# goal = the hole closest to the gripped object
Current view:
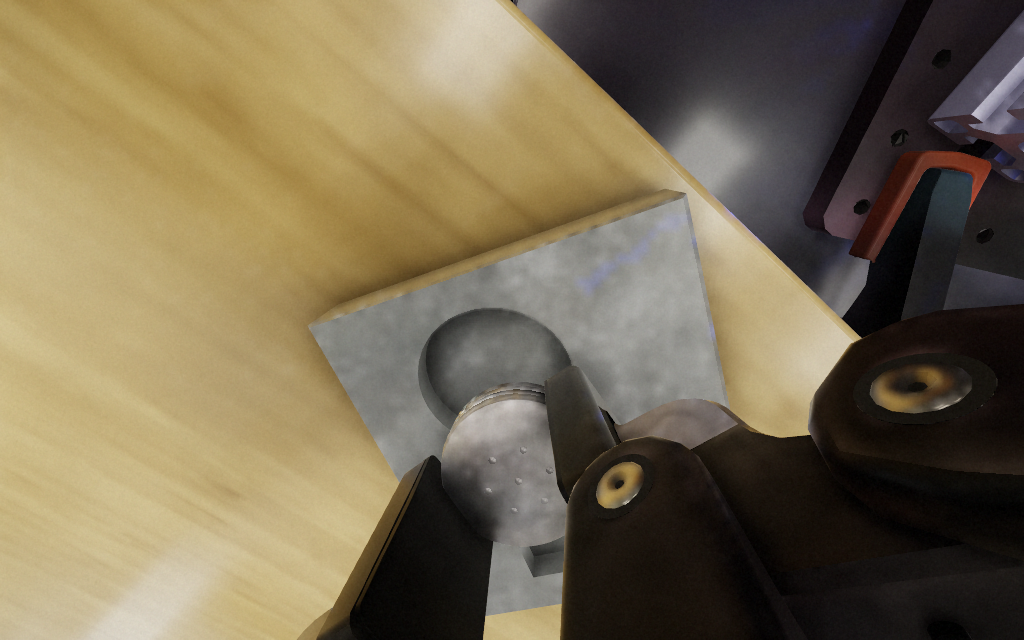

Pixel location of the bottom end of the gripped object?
(520, 452)
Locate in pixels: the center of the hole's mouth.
(494, 381)
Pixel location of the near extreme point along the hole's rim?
(503, 308)
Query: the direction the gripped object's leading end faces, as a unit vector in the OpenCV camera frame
[0.06, -0.15, 0.99]
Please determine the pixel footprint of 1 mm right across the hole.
4.4
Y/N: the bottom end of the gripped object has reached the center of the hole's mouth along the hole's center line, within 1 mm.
No
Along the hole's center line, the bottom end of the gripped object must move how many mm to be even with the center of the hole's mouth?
12.2 mm
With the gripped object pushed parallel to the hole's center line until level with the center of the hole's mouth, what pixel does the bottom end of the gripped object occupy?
(523, 417)
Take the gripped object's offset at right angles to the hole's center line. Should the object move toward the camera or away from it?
toward
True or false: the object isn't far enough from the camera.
False
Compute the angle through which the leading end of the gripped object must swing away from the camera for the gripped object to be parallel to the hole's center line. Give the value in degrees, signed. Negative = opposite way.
-13
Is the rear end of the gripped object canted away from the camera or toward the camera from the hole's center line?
Toward
